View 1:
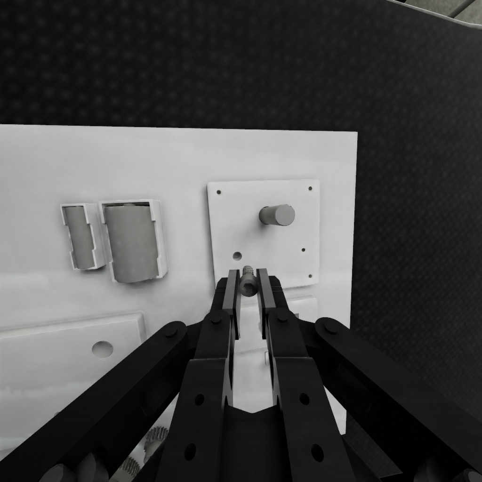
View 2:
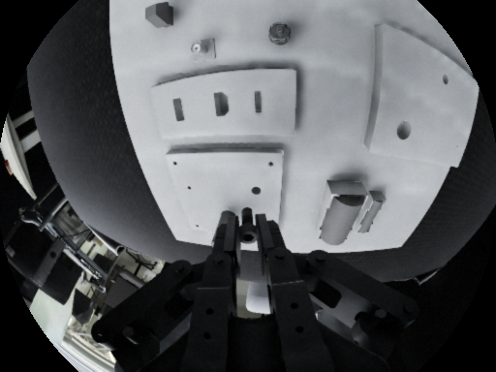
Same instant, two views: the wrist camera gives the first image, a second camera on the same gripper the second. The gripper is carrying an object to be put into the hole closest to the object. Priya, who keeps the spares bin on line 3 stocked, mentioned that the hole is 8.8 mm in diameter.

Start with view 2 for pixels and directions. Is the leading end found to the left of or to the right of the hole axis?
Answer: Left
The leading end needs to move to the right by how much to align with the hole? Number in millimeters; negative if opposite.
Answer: 5
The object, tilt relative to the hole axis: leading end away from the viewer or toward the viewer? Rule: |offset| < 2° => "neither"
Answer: Away
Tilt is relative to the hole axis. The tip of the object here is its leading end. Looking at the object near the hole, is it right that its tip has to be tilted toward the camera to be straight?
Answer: Yes
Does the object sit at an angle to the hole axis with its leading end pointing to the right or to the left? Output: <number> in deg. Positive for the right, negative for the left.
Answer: -10
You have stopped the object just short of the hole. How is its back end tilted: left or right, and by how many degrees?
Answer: Right, 10°
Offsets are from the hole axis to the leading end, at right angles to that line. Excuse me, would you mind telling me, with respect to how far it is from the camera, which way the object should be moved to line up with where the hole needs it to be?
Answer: Farther from the camera
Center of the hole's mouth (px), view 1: [237, 256]
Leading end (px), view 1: [247, 270]
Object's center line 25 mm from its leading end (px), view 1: [248, 285]
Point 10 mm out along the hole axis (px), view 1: [238, 258]
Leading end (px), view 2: [246, 211]
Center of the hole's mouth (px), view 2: [256, 190]
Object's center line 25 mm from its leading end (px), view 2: [248, 234]
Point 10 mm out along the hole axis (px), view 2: [255, 197]
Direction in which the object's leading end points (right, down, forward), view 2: [-0.04, -0.51, 0.86]
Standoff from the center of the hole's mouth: 31 mm
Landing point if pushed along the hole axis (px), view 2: [252, 187]
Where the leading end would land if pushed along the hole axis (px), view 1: [241, 260]
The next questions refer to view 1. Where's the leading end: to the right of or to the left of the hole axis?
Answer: Right
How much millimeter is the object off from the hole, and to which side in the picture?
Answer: 4 mm to the right
